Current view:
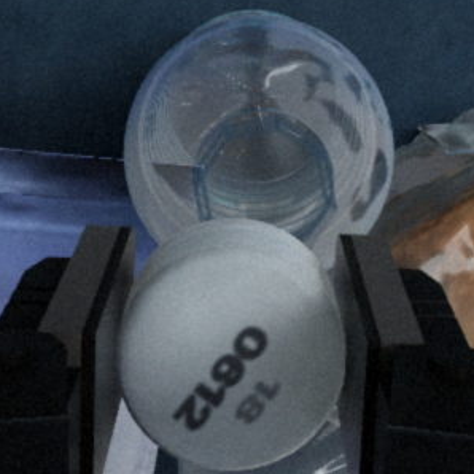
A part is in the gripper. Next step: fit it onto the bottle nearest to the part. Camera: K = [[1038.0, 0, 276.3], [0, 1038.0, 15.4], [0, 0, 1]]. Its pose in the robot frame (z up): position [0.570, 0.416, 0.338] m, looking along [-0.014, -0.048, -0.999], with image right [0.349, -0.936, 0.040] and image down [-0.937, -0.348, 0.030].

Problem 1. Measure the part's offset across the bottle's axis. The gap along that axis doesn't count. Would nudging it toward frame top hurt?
No

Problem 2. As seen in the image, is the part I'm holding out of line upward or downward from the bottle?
downward

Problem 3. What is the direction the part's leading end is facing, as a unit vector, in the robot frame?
[0.05, 0.01, -1.00]

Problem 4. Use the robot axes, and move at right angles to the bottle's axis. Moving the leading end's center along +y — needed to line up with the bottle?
no

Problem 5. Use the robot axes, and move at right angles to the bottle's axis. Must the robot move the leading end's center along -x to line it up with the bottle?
no

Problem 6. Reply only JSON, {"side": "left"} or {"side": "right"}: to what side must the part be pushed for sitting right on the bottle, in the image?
{"side": "right"}

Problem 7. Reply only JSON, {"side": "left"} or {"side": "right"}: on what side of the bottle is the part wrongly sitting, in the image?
{"side": "left"}

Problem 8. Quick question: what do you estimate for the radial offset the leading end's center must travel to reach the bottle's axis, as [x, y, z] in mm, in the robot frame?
[13.7, -0.7, 0.0]

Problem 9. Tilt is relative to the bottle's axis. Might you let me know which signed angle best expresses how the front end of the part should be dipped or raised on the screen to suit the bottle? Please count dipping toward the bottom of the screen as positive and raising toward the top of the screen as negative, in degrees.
+3.1°
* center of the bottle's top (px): (264, 195)
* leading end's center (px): (232, 317)
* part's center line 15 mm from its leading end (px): (231, 360)
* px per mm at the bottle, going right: 5.9
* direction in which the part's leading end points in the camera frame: [-0.03, -0.08, 1.00]

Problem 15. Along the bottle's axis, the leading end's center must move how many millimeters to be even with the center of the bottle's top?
Can't tell exactly when looking along the axis: probably 21 to 40 mm. A look from the side would help.
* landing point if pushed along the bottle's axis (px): (232, 269)
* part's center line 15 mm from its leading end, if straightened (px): (232, 354)
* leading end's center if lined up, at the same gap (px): (269, 231)
